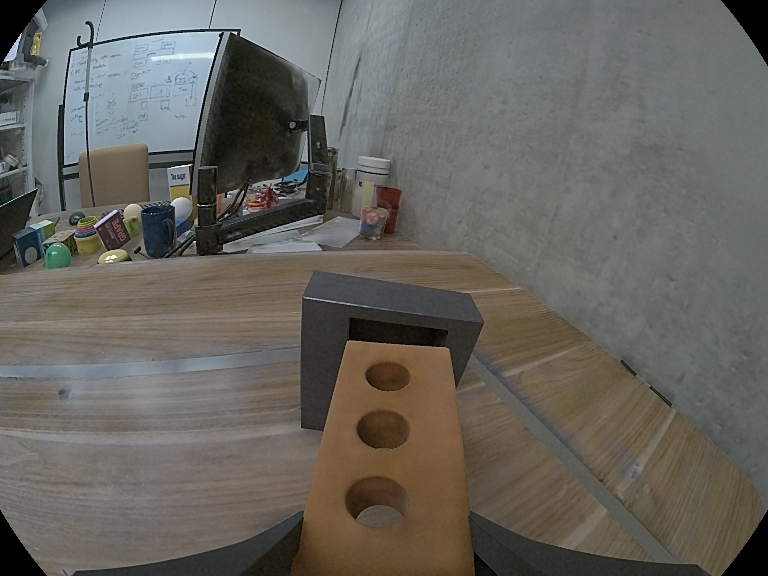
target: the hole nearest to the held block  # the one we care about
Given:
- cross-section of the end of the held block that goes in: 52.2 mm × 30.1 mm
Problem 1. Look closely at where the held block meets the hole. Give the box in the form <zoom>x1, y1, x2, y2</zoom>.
<zoom>250, 136, 690, 576</zoom>
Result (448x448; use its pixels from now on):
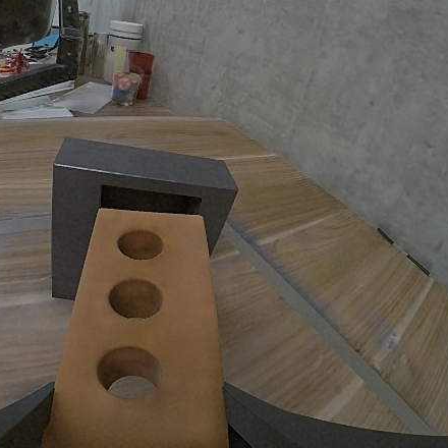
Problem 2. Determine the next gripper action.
Tilt the held block's tail end 5° to the right, pivoting on its leading end. Turn it 8° clockwise, as seen from its tail end. Move the held block 4.0 mm away from the viewer. Then slide it straight in.
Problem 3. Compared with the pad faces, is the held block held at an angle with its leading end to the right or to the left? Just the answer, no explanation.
right
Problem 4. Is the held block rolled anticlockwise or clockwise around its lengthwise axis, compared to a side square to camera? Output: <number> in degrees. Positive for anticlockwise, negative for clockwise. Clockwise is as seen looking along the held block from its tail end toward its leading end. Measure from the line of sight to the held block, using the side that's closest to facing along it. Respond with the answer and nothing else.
-1
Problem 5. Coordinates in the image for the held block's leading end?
(151, 234)
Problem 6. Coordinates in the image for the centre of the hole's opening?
(148, 217)
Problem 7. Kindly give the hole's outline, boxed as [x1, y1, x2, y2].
[93, 184, 205, 244]
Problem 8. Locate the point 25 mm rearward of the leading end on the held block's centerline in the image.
(148, 272)
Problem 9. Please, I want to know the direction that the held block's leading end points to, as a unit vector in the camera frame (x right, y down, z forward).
[0.08, -0.48, 0.87]
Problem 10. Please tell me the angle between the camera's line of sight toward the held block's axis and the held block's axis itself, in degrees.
44°
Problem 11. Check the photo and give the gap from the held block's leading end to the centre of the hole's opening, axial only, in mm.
18.3 mm
